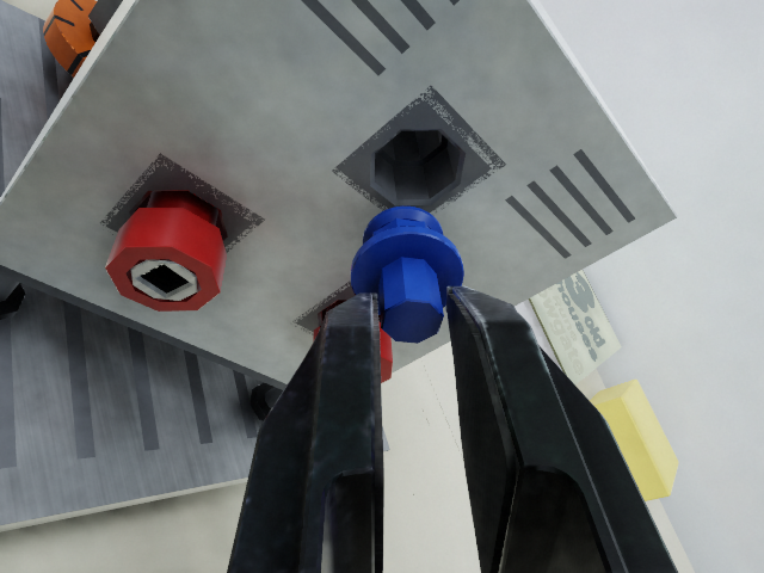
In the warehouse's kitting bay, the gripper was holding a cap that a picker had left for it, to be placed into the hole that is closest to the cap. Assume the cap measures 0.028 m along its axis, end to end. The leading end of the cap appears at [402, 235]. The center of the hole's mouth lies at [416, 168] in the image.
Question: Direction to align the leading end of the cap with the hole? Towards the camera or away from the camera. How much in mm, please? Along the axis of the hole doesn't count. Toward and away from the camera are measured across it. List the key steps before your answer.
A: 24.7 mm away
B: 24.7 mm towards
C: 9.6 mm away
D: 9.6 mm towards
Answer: Leading end at [402, 235], hole at [416, 168]
Gap along the axis ≈ 10.4 mm
Pushed straight in, it lands at [398, 205]
Its miss has a component of 32.9 px away from the camera
Scale that way ≈ 3.41 px/mm
Offset = 32.9 / 3.41 = 9.6 mm
Answer: D
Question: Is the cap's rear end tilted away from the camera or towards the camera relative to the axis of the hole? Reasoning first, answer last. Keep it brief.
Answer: If it were straight, the cap would be seen about 44° from end-on
It's seen about 35° from end-on
Its rear end leans 44 - 35 = 9° towards the camera, so its leading end points away from the camera
Answer: towards
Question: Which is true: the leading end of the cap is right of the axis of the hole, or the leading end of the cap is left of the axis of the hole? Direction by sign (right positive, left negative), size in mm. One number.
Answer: -5.5
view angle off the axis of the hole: 38°
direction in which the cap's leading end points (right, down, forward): [-0.04, -0.65, 0.76]
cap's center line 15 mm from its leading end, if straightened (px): [409, 286]
